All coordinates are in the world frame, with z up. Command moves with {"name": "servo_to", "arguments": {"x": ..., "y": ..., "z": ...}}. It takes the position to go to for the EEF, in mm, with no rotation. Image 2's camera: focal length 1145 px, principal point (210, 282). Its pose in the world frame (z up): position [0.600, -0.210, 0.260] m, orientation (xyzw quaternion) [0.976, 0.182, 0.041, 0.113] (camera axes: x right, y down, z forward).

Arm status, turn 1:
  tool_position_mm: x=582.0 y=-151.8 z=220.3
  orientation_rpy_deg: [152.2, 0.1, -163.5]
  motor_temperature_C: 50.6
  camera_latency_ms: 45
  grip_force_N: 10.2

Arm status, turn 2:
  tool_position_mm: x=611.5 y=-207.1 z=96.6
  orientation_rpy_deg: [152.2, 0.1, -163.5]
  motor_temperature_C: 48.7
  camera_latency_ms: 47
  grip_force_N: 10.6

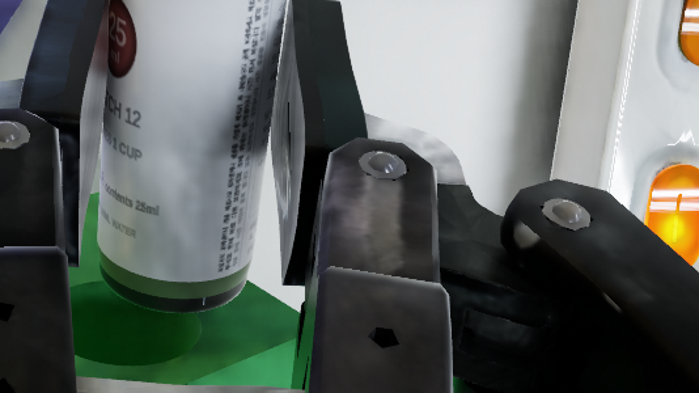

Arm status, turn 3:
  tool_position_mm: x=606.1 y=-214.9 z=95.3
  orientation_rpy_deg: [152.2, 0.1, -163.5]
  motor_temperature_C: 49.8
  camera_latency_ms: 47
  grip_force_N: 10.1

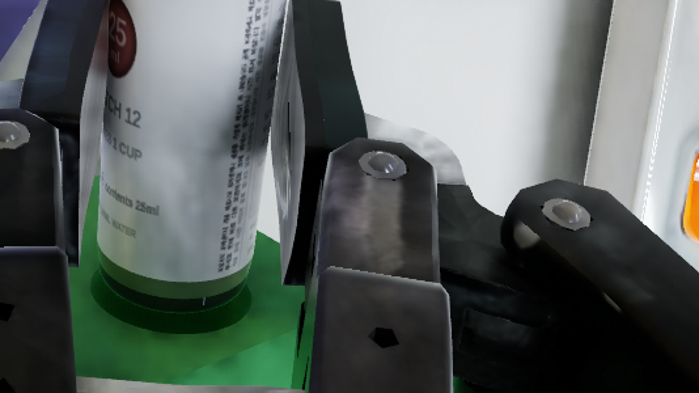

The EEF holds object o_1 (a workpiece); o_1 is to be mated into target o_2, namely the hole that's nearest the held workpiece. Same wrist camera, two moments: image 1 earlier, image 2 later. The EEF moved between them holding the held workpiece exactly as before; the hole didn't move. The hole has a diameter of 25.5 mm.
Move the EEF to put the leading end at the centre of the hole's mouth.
{"name": "servo_to", "arguments": {"x": 606.6, "y": -216.5, "z": 95.4}}
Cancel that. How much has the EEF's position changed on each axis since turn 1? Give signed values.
x=24.1 y=-63.1 z=-125.0
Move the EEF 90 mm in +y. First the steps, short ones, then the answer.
Now at x=606.1 y=-214.9 z=95.3
Move by x=0.0 y=90.0 z=0.0
x: 606.1 + 0.0 = 606.1
y: -214.9 + 90.0 = -124.9
z: 95.3 + 0.0 = 95.3
Final answer: {"name": "servo_to", "arguments": {"x": 606.1, "y": -124.9, "z": 95.3}}
